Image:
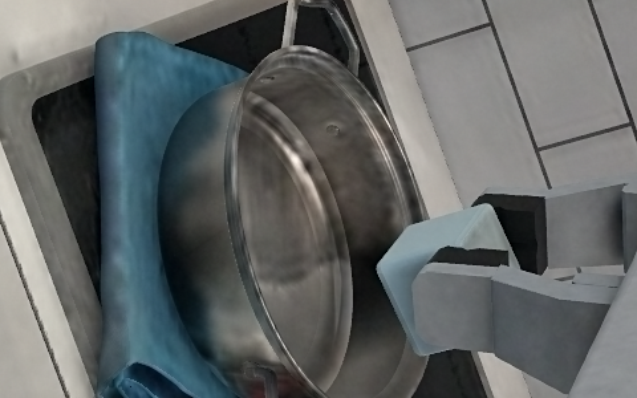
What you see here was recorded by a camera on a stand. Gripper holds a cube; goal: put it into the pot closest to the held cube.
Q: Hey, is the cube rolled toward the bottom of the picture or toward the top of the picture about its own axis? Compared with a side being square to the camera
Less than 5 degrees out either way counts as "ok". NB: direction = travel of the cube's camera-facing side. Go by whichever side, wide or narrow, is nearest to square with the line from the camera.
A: down

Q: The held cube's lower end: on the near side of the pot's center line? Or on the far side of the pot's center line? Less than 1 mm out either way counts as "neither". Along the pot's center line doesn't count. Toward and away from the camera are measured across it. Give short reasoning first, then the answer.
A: Leading end at [410, 290], pot at [342, 227]
Gap along the axis ≈ 29.4 mm
Pushed straight in, it lands at [306, 313]
Its miss has a component of 55.6 px to the near side
Scale that way ≈ 1.97 px/mm
Offset = 55.6 / 1.97 = 28.2 mm
So: near side

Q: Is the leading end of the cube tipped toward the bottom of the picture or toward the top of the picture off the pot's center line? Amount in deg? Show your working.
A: Leading end at [410, 290]
10 mm back along its center line: [447, 281]
If it were straight, that would be at [447, 282]
The difference has a component of 1.7 px toward the top of the picture
At about 4.36 px/mm, that's 1.7 / 4.36 = 0.4 mm
Its rear end leans asin(0.4 / 10) = 2° that way, so its leading end points toward the bottom of the picture
So: 2 degrees down

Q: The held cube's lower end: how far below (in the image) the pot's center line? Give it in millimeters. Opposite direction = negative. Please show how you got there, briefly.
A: Leading end at [410, 290], pot at [342, 227]
Gap along the axis ≈ 29.4 mm
Pushed straight in, it lands at [306, 313]
Its miss has a component of 75.0 px toward the bottom of the picture
Scale that way ≈ 3.94 px/mm
Offset = 75.0 / 3.94 = 19.0 mm
So: 19.0

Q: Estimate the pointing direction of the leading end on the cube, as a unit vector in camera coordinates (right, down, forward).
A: [-0.79, 0.30, 0.53]

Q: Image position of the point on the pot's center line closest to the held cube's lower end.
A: [440, 203]
